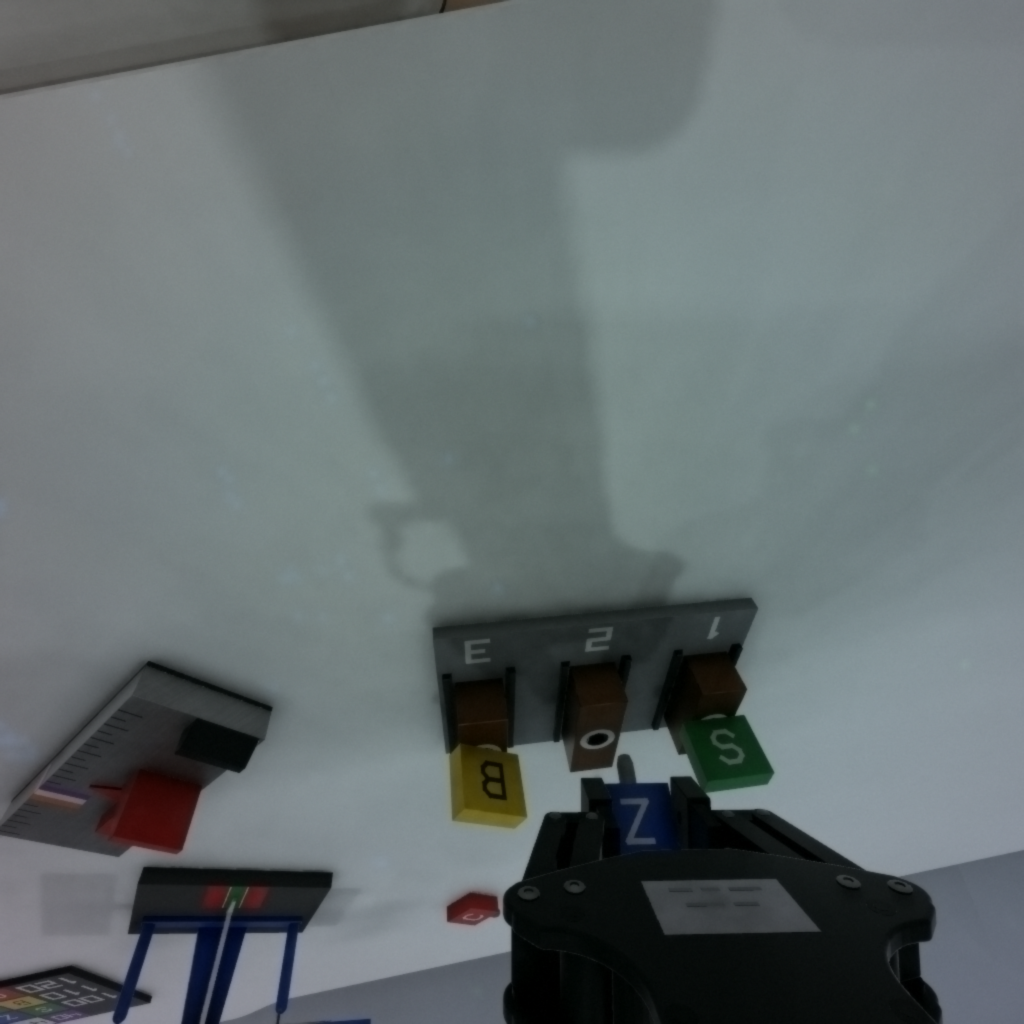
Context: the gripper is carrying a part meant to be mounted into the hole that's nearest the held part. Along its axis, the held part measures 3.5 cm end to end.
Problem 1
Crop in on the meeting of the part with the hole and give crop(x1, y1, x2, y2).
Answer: crop(530, 660, 740, 870)
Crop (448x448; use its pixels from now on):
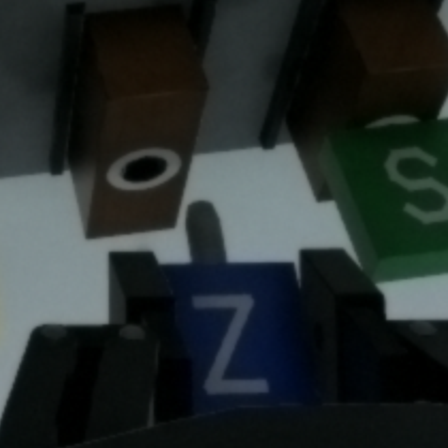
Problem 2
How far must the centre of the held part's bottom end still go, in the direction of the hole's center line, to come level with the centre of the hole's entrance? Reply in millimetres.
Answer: 13 mm
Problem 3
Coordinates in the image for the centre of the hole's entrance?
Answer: (144, 169)
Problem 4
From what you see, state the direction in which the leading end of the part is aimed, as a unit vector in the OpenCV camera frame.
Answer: [-0.02, -0.69, 0.72]
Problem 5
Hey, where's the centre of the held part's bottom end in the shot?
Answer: (199, 205)
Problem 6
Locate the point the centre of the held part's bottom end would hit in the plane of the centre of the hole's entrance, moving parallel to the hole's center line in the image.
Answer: (179, 138)
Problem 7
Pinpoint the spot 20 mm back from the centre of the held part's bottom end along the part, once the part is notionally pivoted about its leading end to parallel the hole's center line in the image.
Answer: (236, 325)
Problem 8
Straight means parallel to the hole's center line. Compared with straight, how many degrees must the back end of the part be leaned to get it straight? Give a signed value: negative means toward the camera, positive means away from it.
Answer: -4°
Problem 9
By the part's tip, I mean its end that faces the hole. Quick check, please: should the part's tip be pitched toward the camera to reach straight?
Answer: No
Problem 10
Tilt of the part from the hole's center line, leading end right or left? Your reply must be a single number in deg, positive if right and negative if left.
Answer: +8
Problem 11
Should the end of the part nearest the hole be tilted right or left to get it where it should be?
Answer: left
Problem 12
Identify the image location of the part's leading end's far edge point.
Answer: (201, 210)
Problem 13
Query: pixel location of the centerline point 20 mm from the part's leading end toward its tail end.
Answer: (220, 331)
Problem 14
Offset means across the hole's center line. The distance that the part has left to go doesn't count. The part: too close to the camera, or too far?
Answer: Too close
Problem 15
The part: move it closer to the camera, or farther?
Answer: Farther
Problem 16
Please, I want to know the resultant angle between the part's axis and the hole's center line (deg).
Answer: 9
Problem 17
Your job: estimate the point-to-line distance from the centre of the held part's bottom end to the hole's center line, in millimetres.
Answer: 11
